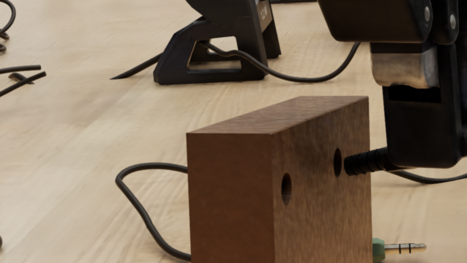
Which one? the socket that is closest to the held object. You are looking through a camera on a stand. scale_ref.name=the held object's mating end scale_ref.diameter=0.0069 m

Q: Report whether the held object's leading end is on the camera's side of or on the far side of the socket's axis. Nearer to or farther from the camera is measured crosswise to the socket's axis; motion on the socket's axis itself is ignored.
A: far side
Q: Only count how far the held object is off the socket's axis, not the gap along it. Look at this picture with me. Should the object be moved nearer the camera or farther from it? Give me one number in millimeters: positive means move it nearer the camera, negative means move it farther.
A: +2.3 mm
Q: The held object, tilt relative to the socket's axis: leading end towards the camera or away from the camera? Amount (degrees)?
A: away, 14.3 degrees
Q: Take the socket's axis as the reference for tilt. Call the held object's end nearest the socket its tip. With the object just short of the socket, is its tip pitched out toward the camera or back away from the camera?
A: Back away from the camera
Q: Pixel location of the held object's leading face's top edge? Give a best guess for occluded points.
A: (346, 156)
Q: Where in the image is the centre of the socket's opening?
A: (337, 162)
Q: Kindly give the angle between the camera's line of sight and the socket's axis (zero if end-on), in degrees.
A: 74.1 degrees
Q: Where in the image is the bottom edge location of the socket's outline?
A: (337, 177)
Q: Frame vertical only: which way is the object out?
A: Toward the bottom
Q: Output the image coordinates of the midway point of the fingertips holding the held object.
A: (439, 156)
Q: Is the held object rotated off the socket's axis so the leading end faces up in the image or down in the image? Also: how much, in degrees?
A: down, 12.0 degrees
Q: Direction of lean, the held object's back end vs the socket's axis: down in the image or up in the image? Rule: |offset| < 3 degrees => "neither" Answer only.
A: up
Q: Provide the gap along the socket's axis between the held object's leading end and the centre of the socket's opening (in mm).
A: 2.7 mm
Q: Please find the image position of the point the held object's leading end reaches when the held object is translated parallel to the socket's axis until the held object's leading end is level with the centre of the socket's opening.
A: (339, 166)
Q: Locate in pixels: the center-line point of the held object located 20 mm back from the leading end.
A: (404, 153)
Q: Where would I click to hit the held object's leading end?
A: (348, 166)
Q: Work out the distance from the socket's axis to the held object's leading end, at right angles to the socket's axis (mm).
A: 2.6 mm
